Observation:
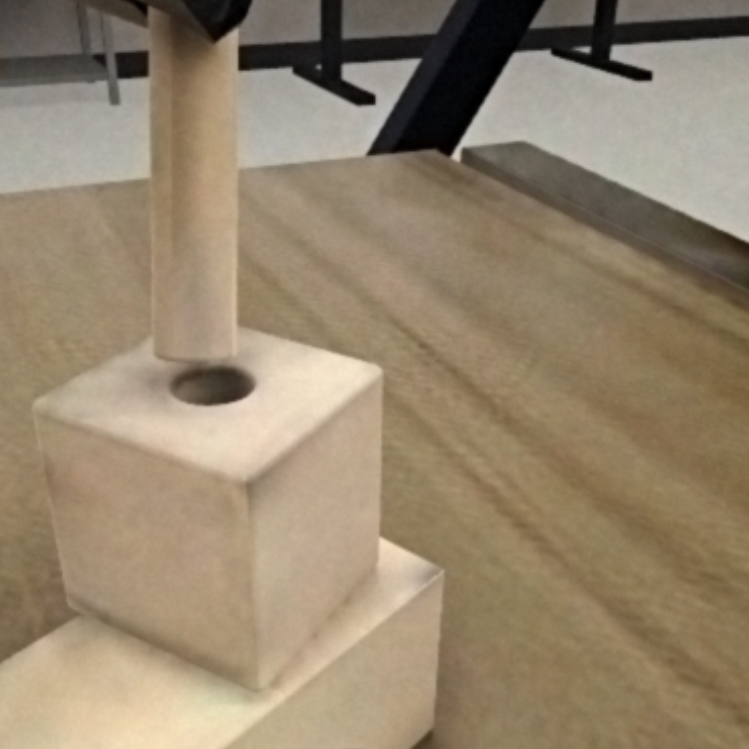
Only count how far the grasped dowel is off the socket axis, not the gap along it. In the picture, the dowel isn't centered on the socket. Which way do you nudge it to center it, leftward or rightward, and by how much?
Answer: Rightward, 1.8 mm
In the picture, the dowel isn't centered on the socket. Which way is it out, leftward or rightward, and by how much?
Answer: Leftward, 1.8 mm
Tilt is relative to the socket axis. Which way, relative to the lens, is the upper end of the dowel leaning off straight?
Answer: Away from the lens
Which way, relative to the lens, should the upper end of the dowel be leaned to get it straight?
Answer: Toward the lens
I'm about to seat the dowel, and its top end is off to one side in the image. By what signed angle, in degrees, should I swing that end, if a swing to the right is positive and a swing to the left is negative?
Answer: -4°
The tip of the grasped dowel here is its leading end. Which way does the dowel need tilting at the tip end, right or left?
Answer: Right
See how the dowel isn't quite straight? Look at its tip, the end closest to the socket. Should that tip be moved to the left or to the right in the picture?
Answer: Right
